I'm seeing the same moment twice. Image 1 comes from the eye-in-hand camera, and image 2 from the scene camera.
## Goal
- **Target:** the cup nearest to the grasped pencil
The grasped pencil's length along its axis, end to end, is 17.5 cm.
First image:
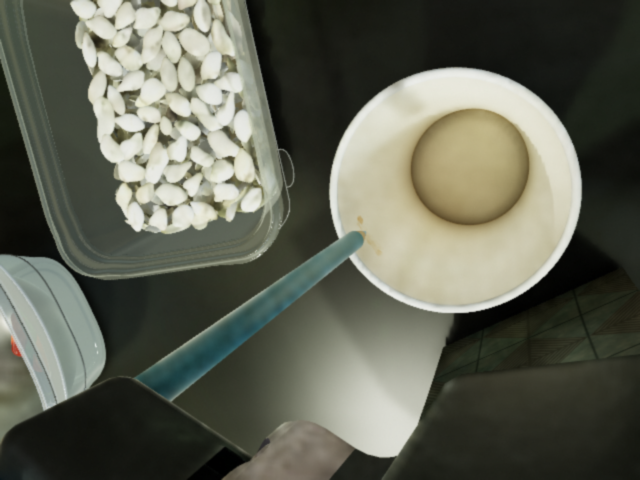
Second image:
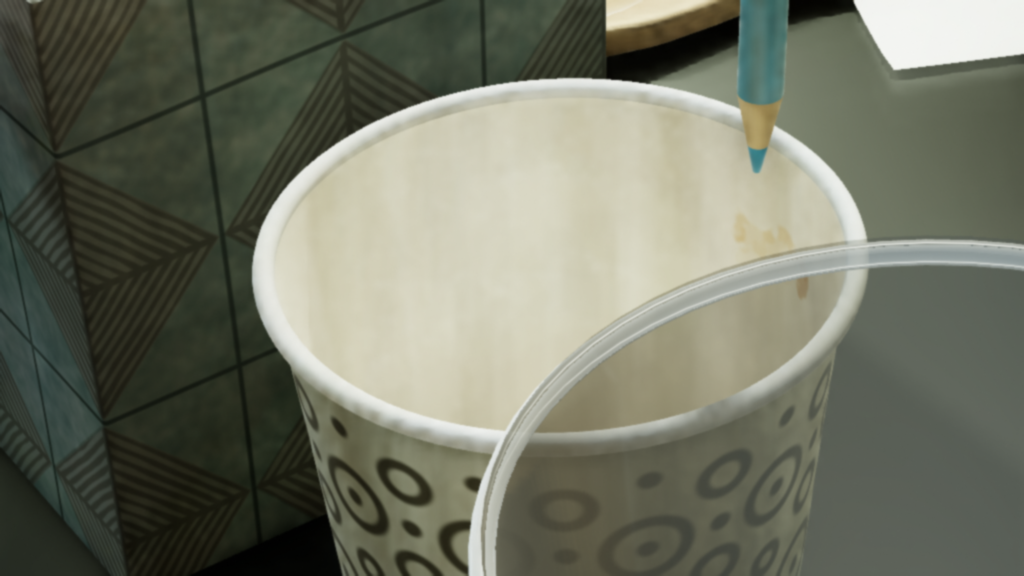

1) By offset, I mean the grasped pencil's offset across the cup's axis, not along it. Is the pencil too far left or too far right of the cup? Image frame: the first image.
left
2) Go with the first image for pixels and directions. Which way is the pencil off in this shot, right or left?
It's off to the left.
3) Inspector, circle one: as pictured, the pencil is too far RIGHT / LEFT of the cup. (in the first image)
Left
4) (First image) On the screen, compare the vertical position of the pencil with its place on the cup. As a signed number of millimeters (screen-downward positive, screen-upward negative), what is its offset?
+15.2 mm
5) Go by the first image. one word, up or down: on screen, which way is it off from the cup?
down
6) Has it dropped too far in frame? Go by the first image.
Yes
